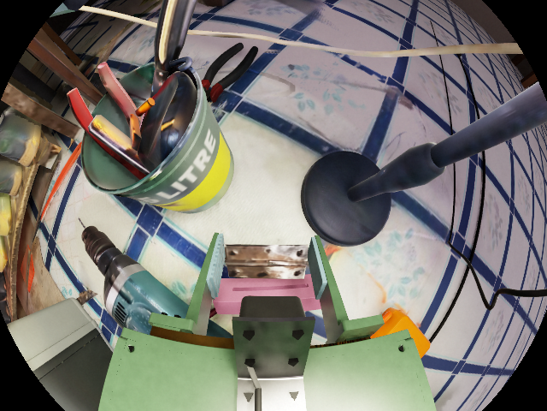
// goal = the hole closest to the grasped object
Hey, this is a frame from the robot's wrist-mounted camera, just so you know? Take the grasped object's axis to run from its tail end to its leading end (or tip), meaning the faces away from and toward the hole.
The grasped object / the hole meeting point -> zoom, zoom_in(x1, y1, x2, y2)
zoom_in(210, 180, 350, 320)
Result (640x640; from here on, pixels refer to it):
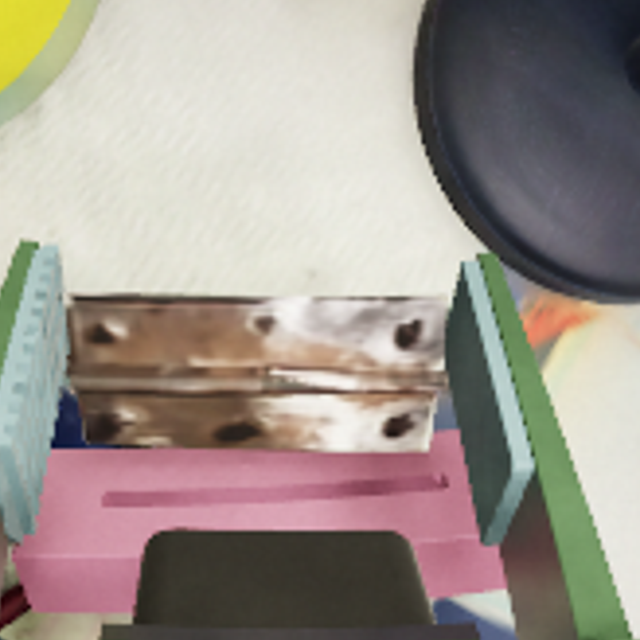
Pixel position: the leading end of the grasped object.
(258, 449)
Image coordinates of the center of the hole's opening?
(274, 494)
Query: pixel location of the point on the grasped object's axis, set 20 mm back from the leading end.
(262, 377)
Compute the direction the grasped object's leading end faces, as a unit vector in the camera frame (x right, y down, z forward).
[-0.06, 0.90, 0.43]
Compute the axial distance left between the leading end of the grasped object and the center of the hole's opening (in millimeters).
14.8
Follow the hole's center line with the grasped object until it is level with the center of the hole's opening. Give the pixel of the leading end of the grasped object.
(262, 497)
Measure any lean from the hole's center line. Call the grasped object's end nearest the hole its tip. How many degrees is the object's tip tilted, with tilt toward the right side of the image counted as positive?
-6°
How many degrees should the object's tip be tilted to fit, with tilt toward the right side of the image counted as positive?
6°
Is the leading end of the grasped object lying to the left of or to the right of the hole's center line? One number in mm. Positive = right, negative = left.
-2.6
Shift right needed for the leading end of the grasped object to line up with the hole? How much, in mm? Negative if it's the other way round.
2.6
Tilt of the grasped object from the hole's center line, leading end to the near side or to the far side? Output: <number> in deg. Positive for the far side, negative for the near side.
1
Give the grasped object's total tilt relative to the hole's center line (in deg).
6
